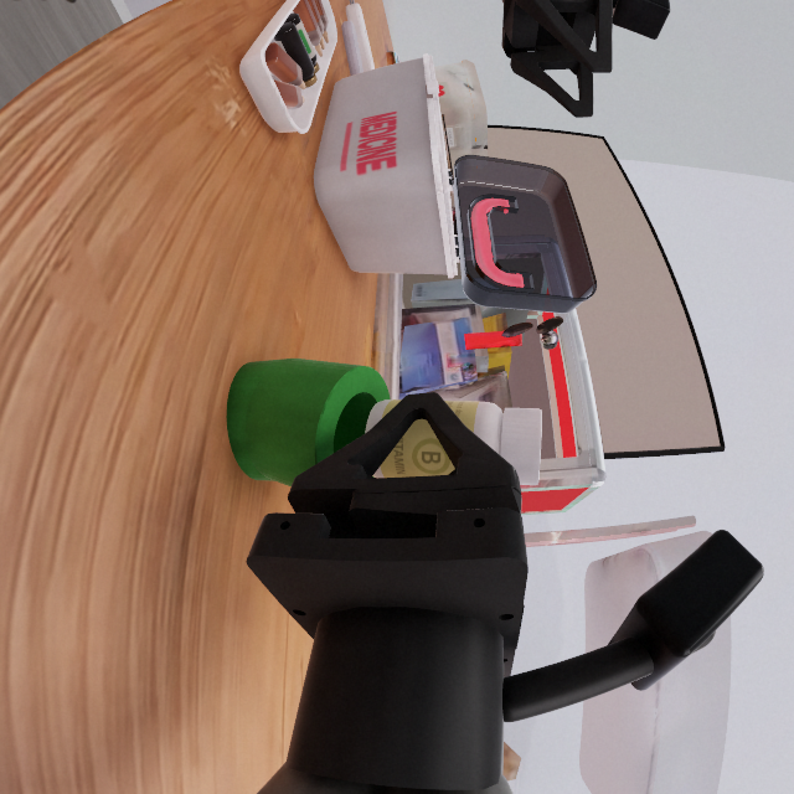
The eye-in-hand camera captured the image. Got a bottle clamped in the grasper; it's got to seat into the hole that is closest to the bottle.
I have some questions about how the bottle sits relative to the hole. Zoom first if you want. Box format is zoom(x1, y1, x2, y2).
zoom(200, 190, 580, 570)
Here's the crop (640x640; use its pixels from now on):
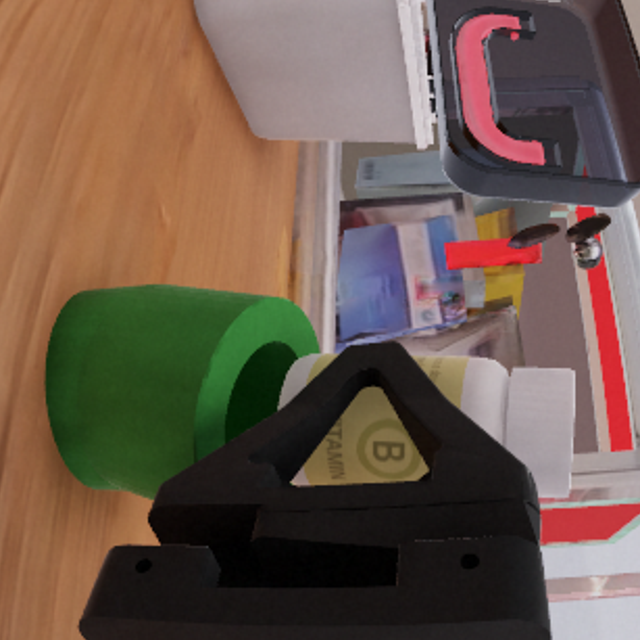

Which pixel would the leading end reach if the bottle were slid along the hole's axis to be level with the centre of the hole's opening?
(286, 418)

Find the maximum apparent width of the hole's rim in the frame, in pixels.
148 px

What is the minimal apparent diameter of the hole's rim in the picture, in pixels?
75 px

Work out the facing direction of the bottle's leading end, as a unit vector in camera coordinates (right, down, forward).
[-0.94, -0.02, 0.33]

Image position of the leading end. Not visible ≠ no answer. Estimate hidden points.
(298, 421)

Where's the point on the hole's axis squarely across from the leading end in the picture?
(281, 417)

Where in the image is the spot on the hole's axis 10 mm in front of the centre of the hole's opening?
(300, 421)

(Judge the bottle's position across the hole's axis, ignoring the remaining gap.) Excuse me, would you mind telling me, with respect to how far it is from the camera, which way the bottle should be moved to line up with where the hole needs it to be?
Nearer the camera

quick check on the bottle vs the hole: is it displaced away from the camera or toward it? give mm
away from the camera, 10 mm

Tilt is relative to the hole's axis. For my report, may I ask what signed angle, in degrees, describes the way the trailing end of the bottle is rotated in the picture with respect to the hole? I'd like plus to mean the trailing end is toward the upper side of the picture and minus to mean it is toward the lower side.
+8°

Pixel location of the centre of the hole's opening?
(268, 414)

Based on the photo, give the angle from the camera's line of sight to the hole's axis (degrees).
59 degrees

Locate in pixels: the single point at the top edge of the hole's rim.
(283, 342)

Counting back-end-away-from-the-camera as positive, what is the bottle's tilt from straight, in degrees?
6 degrees

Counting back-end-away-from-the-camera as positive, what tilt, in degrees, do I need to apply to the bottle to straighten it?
-6 degrees
